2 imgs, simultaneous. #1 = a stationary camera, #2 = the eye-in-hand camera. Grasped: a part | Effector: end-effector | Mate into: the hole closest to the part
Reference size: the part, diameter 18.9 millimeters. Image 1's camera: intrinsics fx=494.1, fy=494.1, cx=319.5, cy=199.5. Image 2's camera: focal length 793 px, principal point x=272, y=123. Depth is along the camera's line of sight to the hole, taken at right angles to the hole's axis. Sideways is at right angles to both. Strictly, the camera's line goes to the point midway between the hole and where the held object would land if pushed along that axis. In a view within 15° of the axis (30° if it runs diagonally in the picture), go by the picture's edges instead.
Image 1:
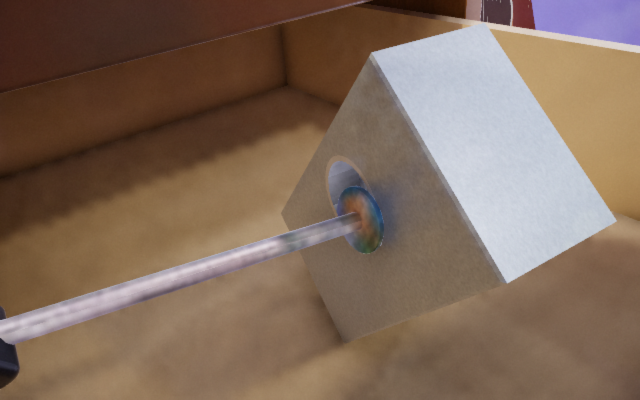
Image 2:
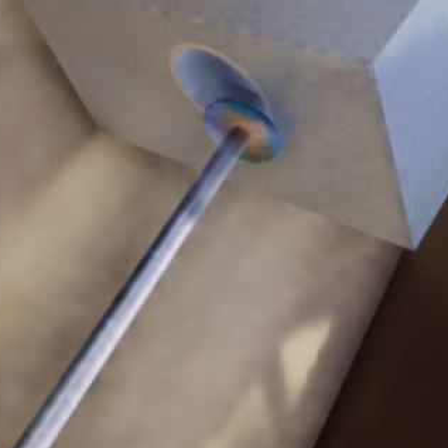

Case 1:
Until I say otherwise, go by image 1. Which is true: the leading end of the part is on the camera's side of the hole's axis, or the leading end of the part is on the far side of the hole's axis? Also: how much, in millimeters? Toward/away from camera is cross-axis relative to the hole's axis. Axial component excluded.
7.2 mm to the camera's side

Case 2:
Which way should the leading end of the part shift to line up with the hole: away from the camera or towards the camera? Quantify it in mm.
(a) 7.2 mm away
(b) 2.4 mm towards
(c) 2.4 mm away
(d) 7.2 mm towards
a

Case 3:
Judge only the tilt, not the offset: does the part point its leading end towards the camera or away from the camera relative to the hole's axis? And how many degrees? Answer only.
7° away

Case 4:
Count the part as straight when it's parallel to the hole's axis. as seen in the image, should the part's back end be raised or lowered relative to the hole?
it should be lowered.

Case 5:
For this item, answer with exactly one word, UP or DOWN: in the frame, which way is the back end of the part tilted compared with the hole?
UP
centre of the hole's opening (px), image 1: x=350, y=201
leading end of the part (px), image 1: x=362, y=219
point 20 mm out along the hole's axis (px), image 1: x=290, y=225
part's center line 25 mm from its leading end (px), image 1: x=283, y=244
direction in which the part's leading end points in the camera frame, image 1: [0.83, -0.23, 0.51]
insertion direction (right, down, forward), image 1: [0.85, -0.33, 0.40]
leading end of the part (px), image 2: x=244, y=128
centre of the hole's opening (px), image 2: x=220, y=91
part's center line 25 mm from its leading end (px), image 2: x=187, y=213
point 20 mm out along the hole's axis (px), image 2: x=164, y=155
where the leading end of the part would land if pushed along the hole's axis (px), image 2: x=250, y=120
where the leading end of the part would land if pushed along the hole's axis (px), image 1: x=369, y=216
